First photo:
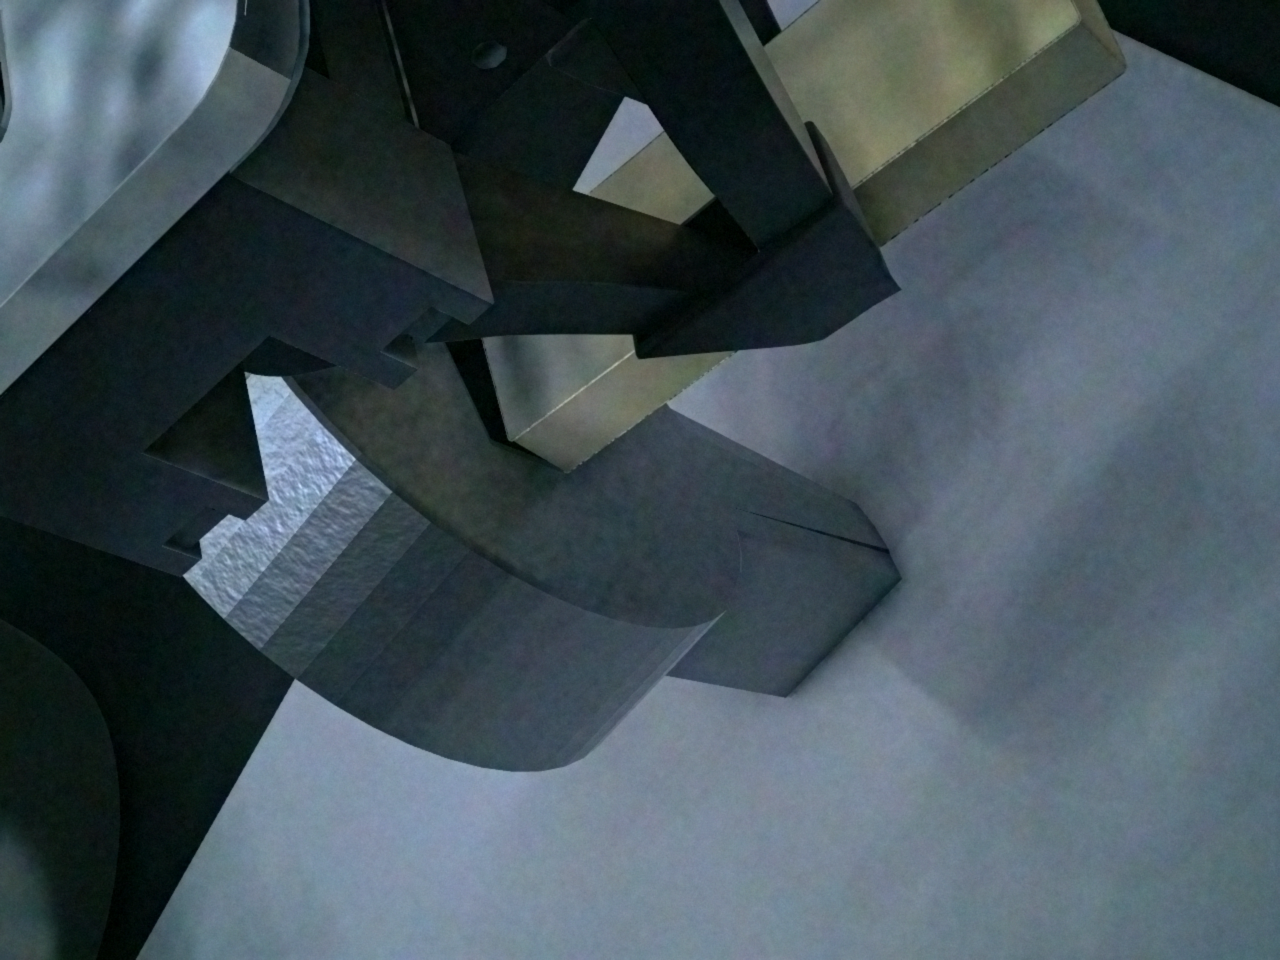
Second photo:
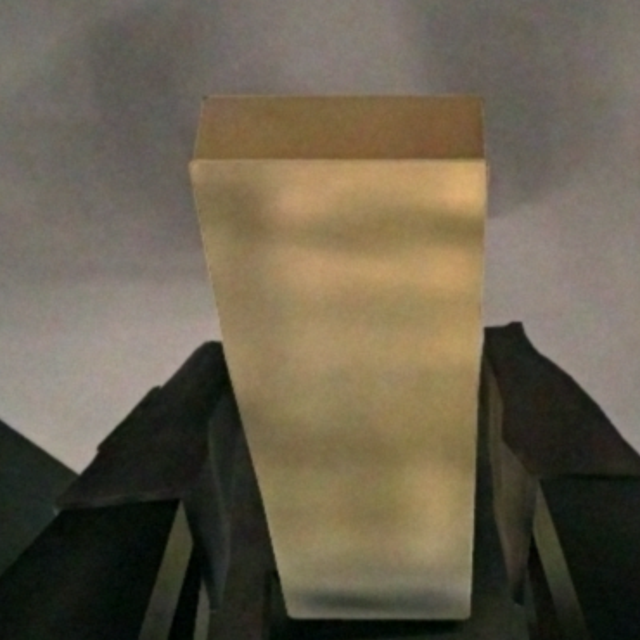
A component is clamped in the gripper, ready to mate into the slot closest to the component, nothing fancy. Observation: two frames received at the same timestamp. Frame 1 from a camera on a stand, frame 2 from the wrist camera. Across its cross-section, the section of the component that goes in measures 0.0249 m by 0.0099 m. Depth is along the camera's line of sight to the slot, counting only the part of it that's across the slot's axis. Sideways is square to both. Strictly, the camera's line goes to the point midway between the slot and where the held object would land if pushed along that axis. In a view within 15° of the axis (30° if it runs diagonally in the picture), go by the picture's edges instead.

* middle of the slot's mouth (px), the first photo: (491,380)
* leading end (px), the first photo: (515,382)
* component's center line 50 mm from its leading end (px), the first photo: (851,125)
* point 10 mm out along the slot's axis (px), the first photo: (543,319)
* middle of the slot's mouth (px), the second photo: (360,599)
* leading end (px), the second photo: (379,588)
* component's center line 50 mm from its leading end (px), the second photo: (359,339)
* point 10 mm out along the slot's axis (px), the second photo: (344,569)
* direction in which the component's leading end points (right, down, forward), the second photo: [0.07, 0.70, 0.71]
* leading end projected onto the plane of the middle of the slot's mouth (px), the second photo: (383,596)
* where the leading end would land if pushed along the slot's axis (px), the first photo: (501,399)

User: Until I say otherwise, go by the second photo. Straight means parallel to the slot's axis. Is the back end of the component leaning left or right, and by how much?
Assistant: Right, 10.9°

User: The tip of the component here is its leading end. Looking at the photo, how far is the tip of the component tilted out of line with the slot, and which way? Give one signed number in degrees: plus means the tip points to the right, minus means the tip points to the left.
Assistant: -10.9°

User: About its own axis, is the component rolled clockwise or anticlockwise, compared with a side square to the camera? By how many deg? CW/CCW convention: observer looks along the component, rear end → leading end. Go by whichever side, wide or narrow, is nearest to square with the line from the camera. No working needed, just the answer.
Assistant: clockwise, 4.9°

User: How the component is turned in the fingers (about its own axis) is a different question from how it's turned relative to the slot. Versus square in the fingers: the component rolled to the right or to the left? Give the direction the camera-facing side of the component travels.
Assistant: left

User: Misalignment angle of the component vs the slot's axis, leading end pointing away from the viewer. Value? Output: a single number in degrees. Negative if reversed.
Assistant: -3.3

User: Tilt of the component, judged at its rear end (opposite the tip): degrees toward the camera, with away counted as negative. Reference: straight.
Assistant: -3.3°

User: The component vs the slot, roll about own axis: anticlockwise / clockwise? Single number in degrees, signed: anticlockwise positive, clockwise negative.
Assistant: -1.3

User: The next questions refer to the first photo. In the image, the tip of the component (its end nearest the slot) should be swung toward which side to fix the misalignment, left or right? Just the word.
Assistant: right

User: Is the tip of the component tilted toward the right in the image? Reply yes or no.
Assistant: no
